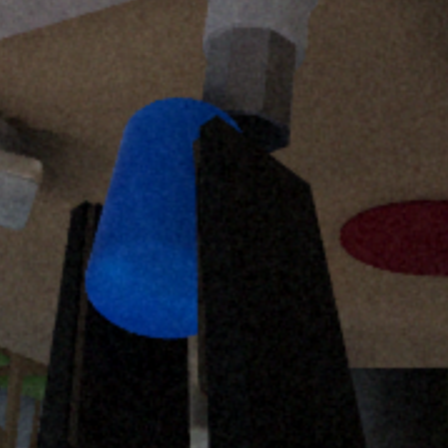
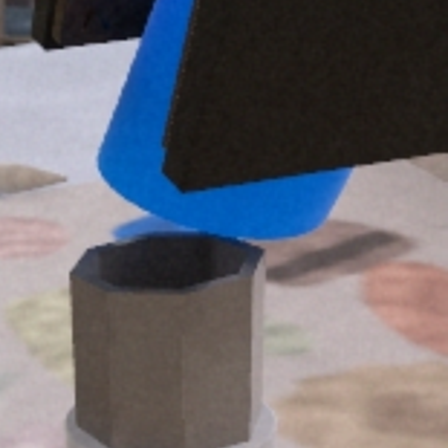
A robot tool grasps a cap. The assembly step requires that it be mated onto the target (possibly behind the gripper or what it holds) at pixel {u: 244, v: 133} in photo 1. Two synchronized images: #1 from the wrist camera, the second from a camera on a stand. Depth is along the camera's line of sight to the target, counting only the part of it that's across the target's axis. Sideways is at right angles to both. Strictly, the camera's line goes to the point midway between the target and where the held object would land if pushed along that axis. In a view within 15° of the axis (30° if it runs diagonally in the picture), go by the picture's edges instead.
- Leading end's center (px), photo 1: (184, 146)
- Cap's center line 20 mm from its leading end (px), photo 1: (171, 220)
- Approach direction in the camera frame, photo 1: [0.13, -0.89, 0.44]
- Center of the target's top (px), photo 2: (165, 261)
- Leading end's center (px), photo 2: (208, 184)
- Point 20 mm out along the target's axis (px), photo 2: (163, 77)
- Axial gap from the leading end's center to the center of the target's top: 4.8 mm
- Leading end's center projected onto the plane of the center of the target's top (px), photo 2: (208, 224)
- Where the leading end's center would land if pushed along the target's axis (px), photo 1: (187, 125)
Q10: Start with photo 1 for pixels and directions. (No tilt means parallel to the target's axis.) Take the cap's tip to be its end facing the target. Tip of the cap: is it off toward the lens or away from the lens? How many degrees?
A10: Away from the lens, 21.3°
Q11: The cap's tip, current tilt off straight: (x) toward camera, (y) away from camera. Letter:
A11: y
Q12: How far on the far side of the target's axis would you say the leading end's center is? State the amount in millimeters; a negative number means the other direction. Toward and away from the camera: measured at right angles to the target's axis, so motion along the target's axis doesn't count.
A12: -0.5
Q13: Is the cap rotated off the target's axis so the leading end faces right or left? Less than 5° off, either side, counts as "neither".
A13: neither
